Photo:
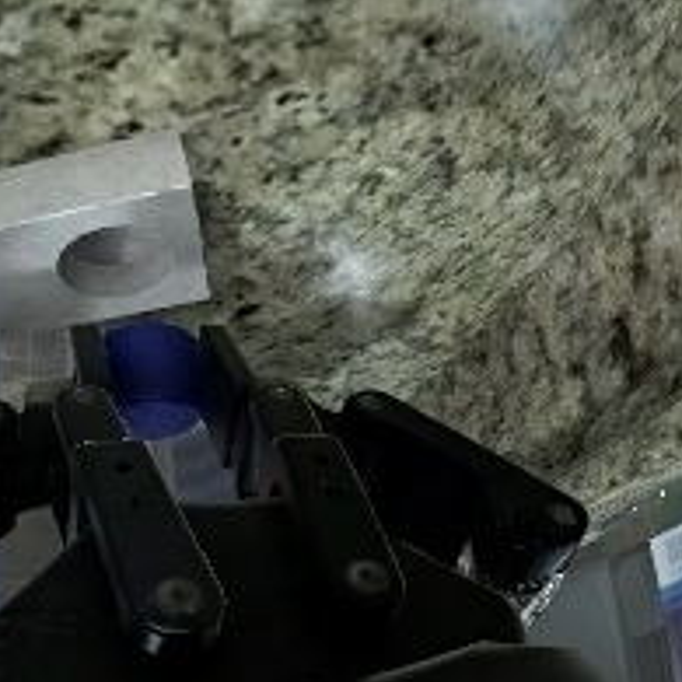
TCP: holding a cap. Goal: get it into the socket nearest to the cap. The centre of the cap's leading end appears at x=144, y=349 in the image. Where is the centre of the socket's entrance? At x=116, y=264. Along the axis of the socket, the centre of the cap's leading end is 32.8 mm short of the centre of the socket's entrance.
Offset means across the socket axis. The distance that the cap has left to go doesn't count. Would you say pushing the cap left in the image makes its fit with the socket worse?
No

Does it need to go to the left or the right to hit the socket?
left

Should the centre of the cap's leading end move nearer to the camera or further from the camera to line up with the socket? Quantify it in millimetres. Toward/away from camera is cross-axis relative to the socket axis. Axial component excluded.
3.8 mm further
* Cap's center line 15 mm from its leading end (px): x=148, y=398
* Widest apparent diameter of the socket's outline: 118 px
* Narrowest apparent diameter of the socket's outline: 72 px
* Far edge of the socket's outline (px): x=120, y=297
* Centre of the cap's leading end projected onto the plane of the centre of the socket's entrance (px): x=131, y=254
